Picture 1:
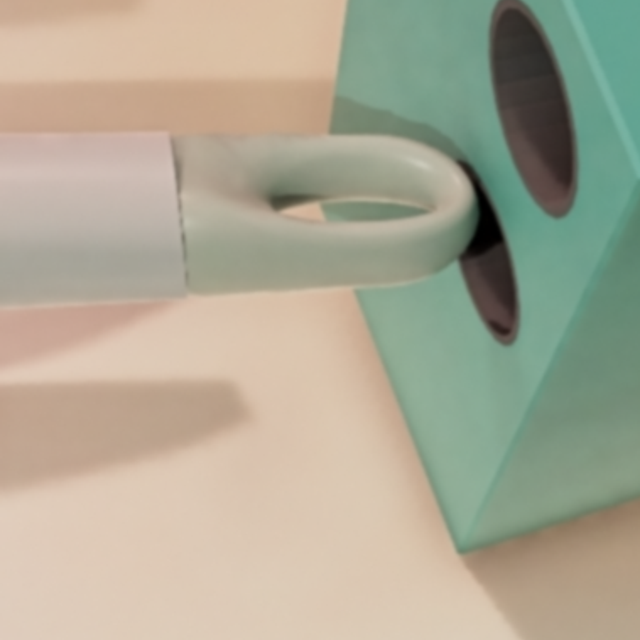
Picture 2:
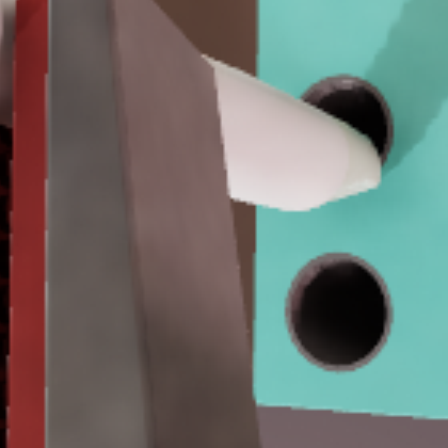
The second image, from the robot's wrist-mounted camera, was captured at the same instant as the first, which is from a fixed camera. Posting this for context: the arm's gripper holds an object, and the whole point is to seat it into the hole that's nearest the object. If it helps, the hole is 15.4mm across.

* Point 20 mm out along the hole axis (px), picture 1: (263, 306)
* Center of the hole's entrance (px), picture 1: (482, 254)
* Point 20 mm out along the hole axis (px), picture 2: (269, 118)
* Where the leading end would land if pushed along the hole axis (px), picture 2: (349, 175)
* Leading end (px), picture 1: (477, 207)
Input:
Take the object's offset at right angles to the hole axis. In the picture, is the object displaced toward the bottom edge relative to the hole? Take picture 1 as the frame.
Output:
No
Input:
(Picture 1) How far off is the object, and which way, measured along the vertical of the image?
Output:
4.1 mm toward the top
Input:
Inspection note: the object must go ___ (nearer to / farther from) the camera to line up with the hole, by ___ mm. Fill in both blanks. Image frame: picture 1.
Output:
Farther from, 5.0 mm
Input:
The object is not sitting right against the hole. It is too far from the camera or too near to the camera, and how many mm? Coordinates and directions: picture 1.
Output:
Too near to the camera, by 5.0 mm.
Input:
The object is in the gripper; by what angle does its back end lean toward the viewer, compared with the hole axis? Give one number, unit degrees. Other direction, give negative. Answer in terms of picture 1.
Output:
-5.4
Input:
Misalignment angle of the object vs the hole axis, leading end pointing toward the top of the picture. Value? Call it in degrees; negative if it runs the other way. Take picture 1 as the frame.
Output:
-10.9
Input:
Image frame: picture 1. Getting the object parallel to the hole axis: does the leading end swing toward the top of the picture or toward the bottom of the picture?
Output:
Up
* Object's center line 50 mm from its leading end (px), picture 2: (230, 136)
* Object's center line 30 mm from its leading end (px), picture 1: (108, 218)
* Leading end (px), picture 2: (347, 175)
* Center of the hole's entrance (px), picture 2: (338, 133)
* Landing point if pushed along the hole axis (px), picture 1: (485, 205)
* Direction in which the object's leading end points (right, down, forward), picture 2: [0.42, 0.09, 0.90]
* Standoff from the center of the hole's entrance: 0.8 mm
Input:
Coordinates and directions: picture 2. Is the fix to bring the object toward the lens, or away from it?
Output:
Away from the lens, 3.0 mm.
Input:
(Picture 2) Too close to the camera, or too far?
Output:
Too close.
